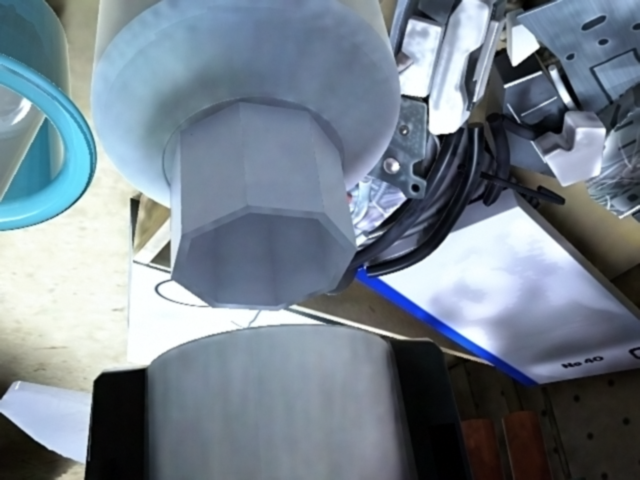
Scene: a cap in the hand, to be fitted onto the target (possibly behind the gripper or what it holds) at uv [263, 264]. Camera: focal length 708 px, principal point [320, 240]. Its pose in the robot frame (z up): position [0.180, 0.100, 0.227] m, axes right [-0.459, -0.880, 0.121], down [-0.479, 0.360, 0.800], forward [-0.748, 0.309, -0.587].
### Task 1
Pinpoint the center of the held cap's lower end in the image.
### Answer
[269, 365]
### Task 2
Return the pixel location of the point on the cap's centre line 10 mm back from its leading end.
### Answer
[276, 441]
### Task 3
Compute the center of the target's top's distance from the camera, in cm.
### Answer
10.2 cm
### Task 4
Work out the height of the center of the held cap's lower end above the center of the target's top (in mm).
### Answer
14.9 mm
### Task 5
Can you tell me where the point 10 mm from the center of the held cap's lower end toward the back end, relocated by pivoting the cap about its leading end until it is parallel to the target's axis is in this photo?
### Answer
[276, 437]
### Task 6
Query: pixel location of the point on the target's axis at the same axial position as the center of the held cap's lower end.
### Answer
[272, 357]
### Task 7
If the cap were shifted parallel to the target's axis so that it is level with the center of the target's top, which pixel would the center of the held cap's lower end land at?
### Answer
[261, 272]
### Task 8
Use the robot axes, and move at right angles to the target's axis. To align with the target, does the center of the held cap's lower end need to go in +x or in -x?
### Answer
+x
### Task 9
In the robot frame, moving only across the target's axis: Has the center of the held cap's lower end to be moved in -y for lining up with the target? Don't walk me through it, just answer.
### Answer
yes
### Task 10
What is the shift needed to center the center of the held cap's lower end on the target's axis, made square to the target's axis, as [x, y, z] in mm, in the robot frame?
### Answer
[1.7, -1.3, 0.0]
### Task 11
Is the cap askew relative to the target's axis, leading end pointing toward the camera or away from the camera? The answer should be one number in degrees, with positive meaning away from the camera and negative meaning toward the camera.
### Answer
-10
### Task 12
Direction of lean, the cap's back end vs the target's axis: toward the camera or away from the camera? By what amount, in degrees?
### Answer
away, 10 degrees
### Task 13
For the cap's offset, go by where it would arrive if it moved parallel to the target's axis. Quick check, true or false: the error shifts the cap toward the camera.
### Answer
False
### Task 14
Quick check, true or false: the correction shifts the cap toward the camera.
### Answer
True
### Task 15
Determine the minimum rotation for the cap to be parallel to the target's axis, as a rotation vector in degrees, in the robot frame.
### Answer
[5, 9, 0]
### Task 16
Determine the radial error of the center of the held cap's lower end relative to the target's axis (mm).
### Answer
2.2 mm
